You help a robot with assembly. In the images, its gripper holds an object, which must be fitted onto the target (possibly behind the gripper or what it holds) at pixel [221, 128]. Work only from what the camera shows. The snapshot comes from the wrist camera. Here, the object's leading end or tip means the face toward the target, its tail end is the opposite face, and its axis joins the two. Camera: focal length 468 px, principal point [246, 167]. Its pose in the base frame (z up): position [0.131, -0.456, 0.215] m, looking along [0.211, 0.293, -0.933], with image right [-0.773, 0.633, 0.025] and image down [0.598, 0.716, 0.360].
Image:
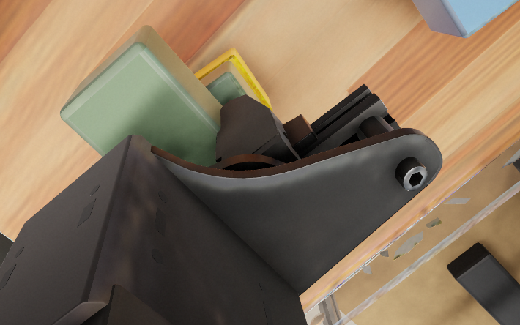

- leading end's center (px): [206, 152]
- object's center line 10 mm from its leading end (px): [207, 165]
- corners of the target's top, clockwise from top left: [161, 123], [226, 69], [280, 134], [217, 183]
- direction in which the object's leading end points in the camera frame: [-0.09, -0.44, 0.89]
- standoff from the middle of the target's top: 8.1 mm
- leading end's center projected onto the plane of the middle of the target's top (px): [207, 145]
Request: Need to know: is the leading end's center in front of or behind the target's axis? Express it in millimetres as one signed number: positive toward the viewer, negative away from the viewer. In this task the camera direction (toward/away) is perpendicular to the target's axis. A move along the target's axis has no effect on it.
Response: -6.6
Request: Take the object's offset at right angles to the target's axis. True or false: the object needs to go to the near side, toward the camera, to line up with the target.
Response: True
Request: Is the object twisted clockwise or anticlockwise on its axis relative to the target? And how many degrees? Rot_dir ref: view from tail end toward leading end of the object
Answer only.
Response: 0°
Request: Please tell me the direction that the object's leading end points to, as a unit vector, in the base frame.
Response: [-0.01, -0.11, -0.99]
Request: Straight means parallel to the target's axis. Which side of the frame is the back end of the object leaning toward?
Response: Right
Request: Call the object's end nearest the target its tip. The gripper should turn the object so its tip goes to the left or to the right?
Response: So the tip goes to the right.
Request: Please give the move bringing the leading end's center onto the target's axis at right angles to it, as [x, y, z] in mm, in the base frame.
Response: [-7.7, -1.4, 0.0]
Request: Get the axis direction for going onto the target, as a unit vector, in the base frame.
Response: [0.00, 0.00, -1.00]
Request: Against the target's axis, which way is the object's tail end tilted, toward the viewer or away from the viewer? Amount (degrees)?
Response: 5° away
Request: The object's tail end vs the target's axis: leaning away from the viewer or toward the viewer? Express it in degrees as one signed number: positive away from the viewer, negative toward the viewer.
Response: 5
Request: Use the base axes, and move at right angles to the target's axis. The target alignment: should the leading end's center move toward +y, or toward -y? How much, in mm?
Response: 1.4 mm -y
